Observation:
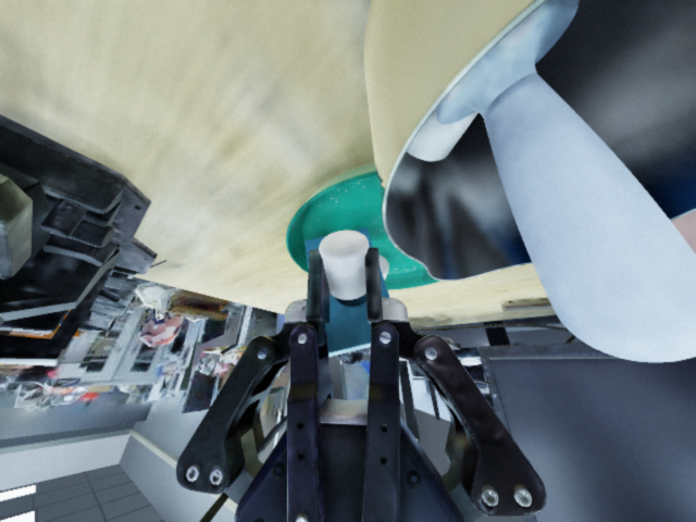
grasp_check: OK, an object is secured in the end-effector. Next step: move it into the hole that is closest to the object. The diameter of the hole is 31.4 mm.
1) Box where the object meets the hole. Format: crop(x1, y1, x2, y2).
crop(260, 200, 410, 350)
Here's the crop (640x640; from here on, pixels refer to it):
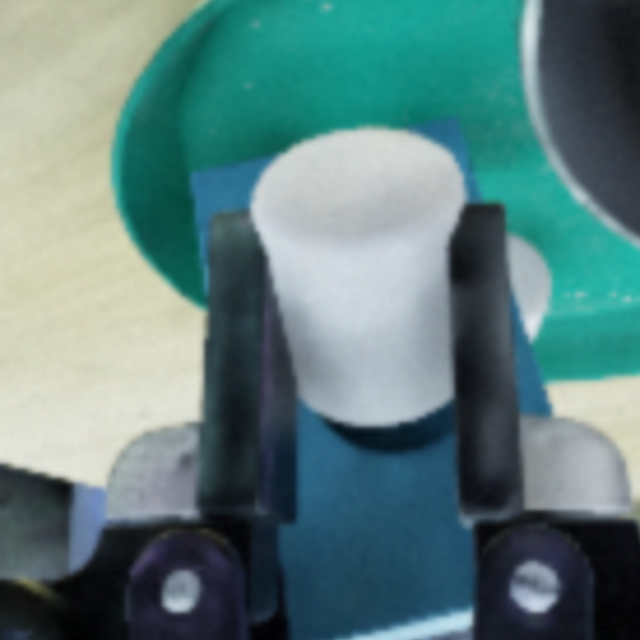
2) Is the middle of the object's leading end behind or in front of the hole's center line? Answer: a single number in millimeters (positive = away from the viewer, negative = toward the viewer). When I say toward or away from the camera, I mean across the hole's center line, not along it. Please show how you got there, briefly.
Leading end at (381, 358), hole at (393, 365)
Gap along the axis ≈ 24.2 mm
Pushed straight in, it lands at (389, 410)
Its miss has a component of 43.8 px toward the viewer
Scale that way ≈ 5.43 px/mm
Offset = 43.8 / 5.43 = 8.1 mm
Answer: -8.1
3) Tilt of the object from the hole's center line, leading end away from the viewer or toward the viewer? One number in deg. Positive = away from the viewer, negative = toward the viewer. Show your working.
If it were straight, the object would be seen about 22° from end-on
It's seen about 44° from end-on
Its back end leans 44 - 22 = 22° away from the viewer, so its leading end points toward the viewer
Answer: -22
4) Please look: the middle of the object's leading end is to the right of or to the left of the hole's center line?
Left
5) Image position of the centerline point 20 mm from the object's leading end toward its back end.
(366, 255)
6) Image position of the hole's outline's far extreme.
(382, 286)
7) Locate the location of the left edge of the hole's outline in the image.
(305, 377)
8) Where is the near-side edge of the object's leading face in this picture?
(390, 431)
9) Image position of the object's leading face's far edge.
(373, 296)
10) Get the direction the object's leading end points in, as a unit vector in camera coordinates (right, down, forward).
[0.10, 0.76, 0.64]
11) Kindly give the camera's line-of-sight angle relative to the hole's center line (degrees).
21
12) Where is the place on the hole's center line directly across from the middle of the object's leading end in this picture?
(386, 307)
